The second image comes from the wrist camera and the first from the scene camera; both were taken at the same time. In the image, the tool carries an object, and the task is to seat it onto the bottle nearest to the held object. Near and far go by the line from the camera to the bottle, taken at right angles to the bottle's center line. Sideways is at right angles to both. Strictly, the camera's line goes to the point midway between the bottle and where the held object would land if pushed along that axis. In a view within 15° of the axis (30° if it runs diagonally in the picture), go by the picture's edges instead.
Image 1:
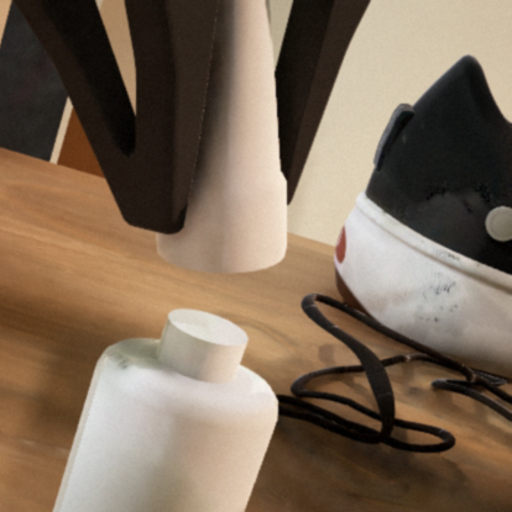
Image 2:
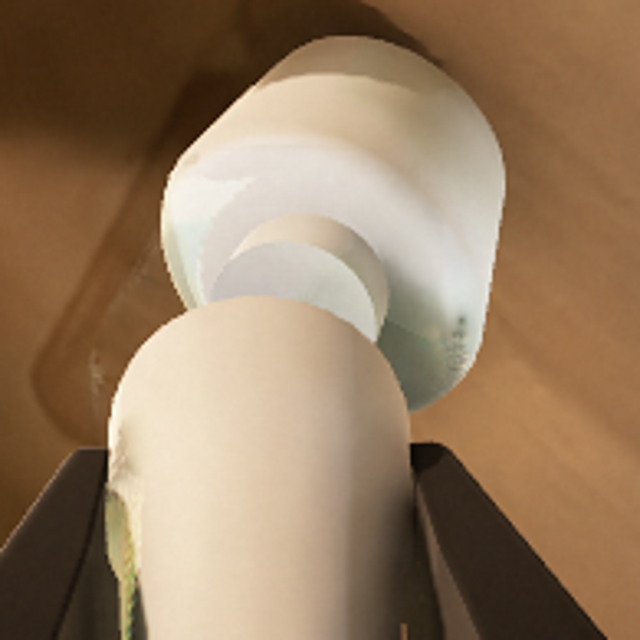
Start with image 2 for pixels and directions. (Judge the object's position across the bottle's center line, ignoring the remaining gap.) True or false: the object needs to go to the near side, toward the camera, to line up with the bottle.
True

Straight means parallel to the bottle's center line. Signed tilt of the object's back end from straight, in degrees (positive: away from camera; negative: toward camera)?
+1.8°

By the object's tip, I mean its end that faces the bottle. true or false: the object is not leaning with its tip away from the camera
true

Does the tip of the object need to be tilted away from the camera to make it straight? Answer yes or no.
yes

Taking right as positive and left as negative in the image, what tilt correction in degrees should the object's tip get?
15.2°

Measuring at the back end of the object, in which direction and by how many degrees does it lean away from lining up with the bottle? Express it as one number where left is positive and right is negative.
-15.2°

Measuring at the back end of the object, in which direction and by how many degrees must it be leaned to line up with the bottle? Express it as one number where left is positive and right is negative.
+15.2°

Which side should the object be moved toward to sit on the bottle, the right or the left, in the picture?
left
